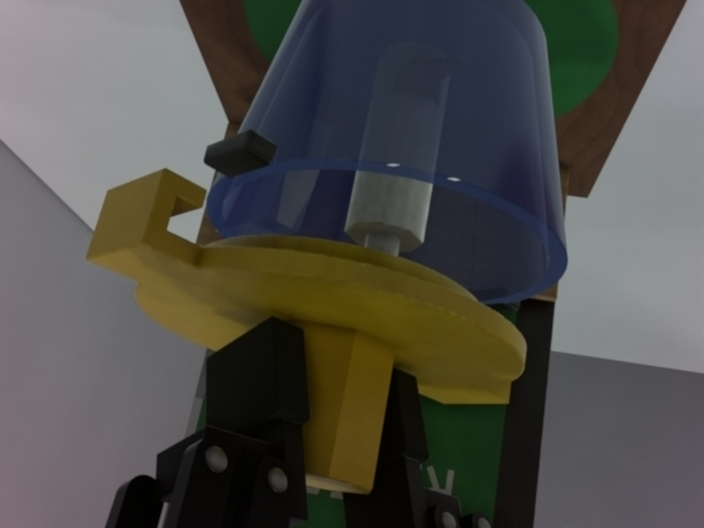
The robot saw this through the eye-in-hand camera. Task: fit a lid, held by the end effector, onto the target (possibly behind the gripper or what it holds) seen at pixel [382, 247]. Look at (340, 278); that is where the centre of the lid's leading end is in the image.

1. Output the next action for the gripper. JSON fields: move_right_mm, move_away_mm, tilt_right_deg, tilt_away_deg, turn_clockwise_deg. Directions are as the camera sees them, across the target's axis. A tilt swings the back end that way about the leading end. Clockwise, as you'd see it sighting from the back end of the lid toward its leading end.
{"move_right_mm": 6.7, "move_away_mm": 1.0, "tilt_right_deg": 0, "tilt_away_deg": 0, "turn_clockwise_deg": 0}
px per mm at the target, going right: 5.3
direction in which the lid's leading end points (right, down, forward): [0.18, -0.92, 0.34]
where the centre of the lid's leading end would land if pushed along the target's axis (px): (347, 239)
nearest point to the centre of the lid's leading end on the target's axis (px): (375, 287)
